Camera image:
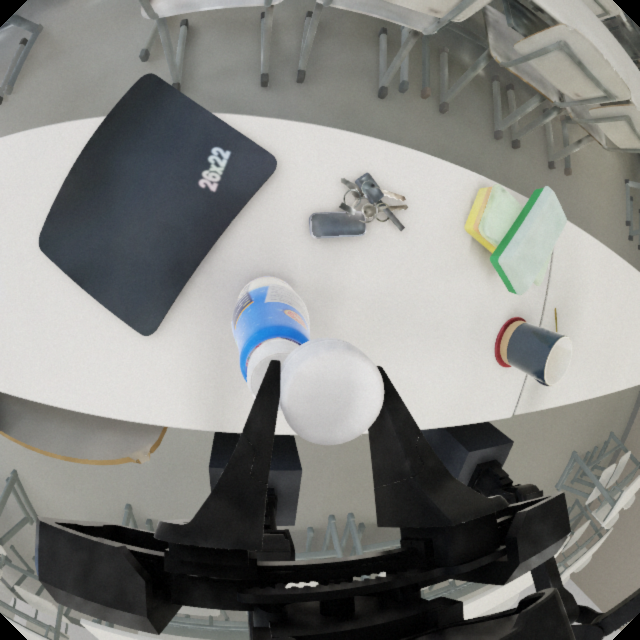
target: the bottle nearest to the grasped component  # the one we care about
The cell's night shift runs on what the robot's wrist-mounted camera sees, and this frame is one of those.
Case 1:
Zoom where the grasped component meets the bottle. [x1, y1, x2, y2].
[230, 270, 480, 520]
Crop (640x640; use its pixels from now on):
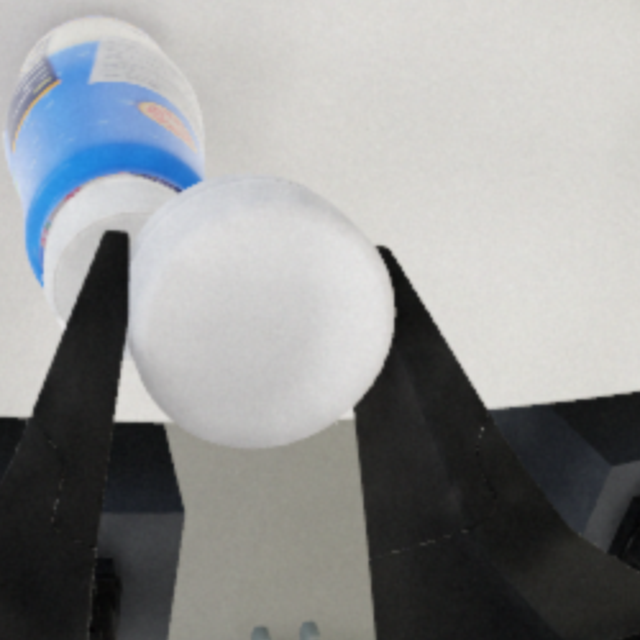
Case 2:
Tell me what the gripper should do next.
Swing the grasped component's back end 6° to the far side, pivoting on its leading end. Shift the grasped component 18 mm left and 3 mm to the far side. Then slide it straight on.
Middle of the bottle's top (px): (132, 288)
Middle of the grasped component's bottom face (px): (241, 290)
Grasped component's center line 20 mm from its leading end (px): (271, 335)
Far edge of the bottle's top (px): (159, 356)
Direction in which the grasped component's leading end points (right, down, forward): [-0.20, -0.12, 0.97]
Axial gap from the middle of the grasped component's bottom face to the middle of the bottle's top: 20 mm
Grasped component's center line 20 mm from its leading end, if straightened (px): (271, 348)
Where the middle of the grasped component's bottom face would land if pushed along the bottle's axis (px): (219, 246)
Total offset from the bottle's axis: 18 mm
